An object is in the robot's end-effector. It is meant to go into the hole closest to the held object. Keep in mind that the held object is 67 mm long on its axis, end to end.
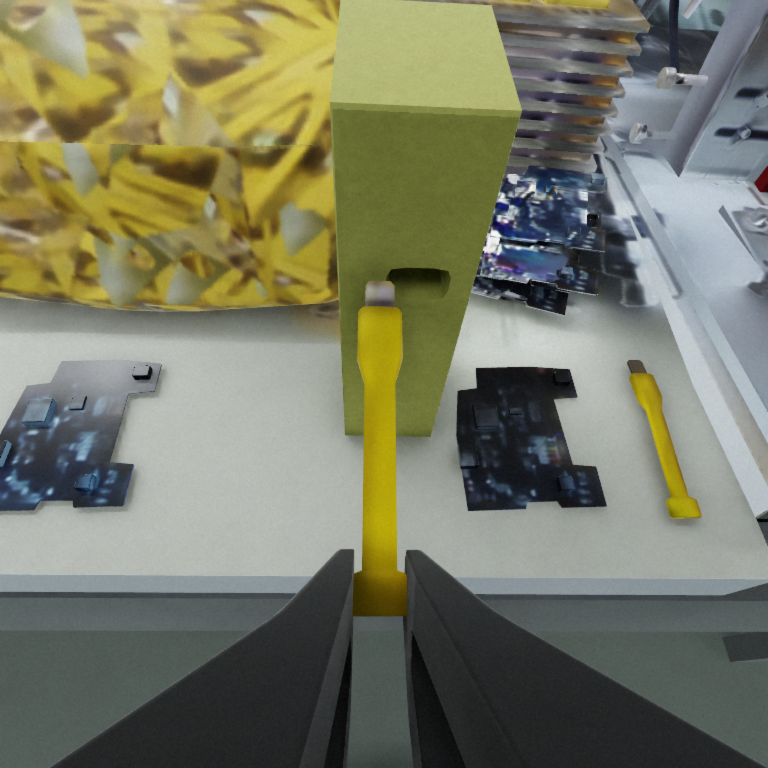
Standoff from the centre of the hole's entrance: 6.2 mm
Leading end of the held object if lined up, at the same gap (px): [418, 303]
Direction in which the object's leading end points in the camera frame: [0.00, -0.94, 0.35]
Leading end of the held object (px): [380, 282]
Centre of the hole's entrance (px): [417, 284]
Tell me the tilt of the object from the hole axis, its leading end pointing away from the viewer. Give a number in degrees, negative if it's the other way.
-12
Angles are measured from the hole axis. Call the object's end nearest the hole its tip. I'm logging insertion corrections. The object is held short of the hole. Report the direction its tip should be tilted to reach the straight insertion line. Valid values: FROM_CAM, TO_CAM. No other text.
FROM_CAM
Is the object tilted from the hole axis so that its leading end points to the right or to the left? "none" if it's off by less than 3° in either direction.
none
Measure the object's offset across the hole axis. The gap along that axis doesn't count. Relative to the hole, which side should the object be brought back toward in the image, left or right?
Right
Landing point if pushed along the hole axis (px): [380, 263]
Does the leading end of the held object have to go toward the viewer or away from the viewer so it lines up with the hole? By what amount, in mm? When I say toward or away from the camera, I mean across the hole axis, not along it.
Away, 7.2 mm
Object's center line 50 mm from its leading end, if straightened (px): [379, 501]
